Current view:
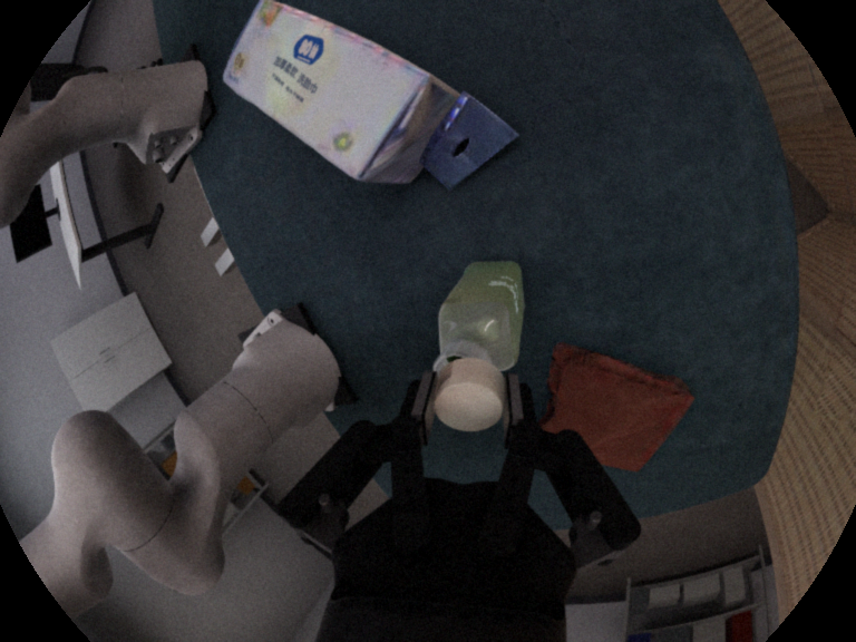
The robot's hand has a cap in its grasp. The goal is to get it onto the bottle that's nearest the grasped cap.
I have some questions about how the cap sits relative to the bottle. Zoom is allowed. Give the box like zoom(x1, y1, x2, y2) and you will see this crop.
zoom(400, 320, 550, 470)
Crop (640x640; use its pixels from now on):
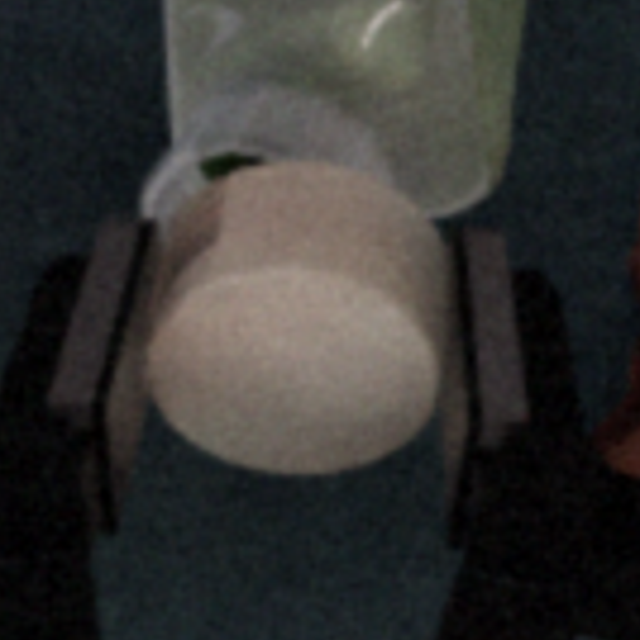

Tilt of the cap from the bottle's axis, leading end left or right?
left

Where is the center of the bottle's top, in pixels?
[253, 245]

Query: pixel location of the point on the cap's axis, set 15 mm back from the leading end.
[294, 354]

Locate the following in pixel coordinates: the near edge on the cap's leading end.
[353, 169]

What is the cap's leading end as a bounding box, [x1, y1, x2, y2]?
[160, 160, 448, 374]

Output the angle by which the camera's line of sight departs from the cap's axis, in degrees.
42

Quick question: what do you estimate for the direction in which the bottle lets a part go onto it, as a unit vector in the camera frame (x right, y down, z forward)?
[0.36, -0.44, 0.82]

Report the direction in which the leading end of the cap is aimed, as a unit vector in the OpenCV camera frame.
[0.17, -0.51, 0.84]

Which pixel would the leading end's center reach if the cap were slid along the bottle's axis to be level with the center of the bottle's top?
[310, 257]

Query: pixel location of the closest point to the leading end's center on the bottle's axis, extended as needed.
[245, 262]
